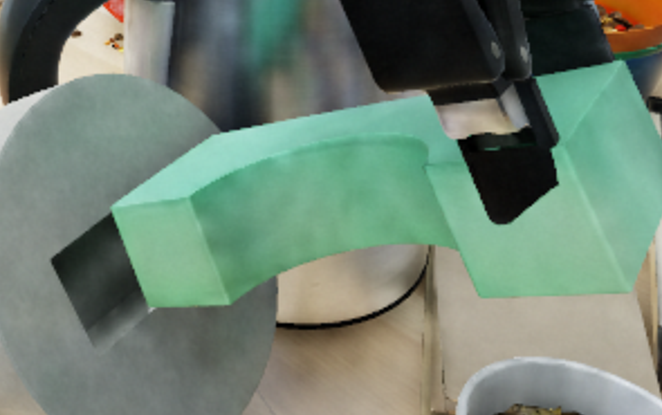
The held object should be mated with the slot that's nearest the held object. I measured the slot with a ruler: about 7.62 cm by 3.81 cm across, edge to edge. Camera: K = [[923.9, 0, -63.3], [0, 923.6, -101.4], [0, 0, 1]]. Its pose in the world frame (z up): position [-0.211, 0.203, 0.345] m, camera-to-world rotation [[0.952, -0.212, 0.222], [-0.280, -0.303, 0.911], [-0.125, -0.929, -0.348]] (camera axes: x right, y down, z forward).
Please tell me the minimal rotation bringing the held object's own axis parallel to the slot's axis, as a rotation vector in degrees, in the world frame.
[-2, -7, -8]

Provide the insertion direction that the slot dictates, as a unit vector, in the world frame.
[-0.32, 0.76, -0.57]
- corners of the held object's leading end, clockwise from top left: [106, 207], [211, 135], [247, 221], [146, 308]

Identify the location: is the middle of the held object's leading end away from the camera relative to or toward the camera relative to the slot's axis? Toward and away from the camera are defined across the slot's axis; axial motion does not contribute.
away

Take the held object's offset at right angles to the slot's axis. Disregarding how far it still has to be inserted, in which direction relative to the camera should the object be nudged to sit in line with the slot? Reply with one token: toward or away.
toward

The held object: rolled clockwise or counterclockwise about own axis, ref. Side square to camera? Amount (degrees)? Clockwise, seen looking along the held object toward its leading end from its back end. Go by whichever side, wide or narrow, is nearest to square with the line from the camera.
18.7 deg counterclockwise
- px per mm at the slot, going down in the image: 2.8

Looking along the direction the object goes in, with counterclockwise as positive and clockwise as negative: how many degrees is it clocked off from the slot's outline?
-4.9°

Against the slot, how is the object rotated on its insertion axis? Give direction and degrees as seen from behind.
Clockwise 4.9°
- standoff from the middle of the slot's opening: 11.4 mm

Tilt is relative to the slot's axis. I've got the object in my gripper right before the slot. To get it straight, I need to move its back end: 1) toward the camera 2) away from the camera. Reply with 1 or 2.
1

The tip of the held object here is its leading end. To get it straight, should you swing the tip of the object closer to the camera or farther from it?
farther
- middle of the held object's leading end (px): [181, 214]

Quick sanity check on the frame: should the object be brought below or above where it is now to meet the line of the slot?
Below

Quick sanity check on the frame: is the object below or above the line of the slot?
Above
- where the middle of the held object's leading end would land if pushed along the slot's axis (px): [162, 217]
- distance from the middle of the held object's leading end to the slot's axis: 18.2 mm
